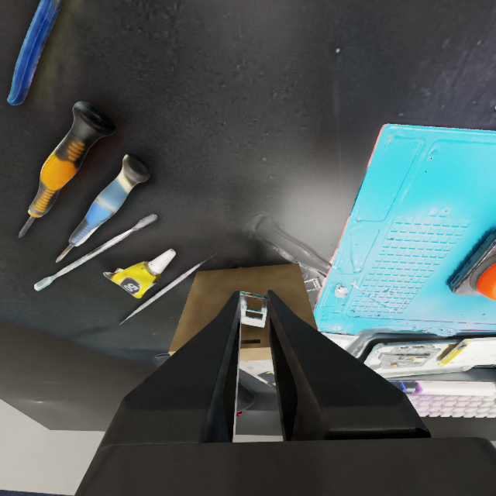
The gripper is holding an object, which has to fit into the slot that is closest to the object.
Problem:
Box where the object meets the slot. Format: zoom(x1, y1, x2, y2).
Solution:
zoom(210, 250, 310, 350)
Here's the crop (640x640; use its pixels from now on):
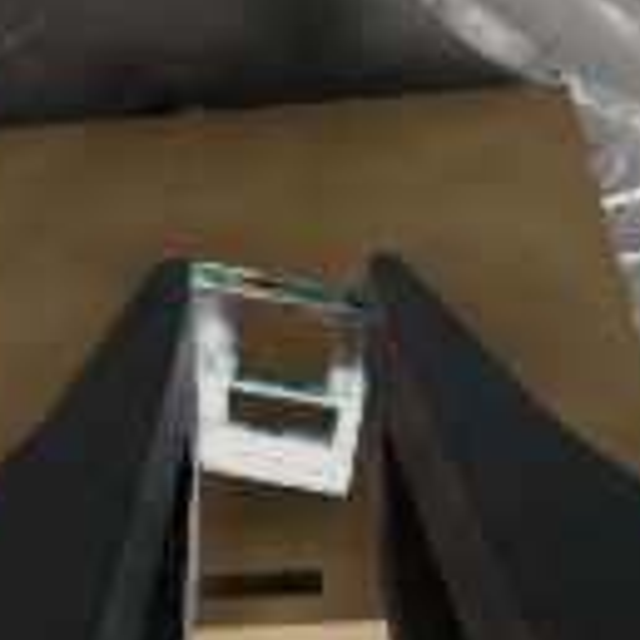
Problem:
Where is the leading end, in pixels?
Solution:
(272, 476)
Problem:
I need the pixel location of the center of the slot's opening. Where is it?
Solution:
(238, 586)
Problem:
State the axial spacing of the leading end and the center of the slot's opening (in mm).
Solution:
7 mm
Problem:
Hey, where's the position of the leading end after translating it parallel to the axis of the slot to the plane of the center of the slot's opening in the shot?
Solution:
(279, 515)
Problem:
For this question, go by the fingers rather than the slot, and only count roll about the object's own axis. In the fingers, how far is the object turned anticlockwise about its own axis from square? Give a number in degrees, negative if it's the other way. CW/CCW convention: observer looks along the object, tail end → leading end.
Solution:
-11.8
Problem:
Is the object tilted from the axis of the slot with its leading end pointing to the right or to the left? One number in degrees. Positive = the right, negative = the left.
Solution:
-6.5
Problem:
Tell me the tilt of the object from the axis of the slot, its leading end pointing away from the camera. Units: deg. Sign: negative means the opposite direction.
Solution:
12.2
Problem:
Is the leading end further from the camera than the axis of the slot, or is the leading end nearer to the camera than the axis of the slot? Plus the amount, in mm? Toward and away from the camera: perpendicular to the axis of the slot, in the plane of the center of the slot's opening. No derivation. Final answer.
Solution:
further, 7 mm
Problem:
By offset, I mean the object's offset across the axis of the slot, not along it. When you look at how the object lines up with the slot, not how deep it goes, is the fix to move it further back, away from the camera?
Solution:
No
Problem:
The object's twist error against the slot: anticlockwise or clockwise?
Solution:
The twist error is clockwise.
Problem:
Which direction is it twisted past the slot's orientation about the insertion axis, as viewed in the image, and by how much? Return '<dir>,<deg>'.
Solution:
clockwise,9.9
